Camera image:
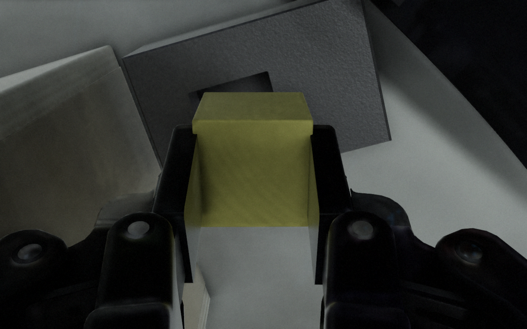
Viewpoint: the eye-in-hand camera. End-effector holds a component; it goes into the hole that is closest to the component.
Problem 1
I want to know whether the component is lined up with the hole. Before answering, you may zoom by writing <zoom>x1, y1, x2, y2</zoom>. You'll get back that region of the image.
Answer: <zoom>190, 0, 400, 210</zoom>
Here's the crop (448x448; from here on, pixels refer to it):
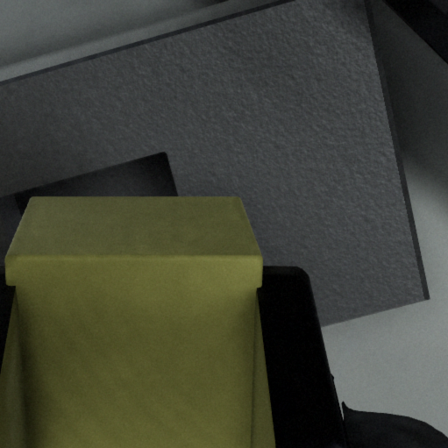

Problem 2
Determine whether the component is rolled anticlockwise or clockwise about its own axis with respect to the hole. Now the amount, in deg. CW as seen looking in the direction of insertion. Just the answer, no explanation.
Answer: 16 degrees clockwise

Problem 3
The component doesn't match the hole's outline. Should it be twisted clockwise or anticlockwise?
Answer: anticlockwise

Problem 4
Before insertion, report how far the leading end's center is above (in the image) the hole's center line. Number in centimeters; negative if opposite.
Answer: 0.48

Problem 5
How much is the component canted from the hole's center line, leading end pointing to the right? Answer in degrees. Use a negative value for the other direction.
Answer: -1

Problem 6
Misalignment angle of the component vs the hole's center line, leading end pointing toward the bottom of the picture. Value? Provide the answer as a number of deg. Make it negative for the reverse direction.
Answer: -1
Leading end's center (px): (136, 295)
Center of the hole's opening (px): (105, 257)
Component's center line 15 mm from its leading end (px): (135, 332)
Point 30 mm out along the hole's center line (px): (96, 309)
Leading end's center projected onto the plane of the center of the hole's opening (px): (140, 232)
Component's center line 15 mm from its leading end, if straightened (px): (133, 329)
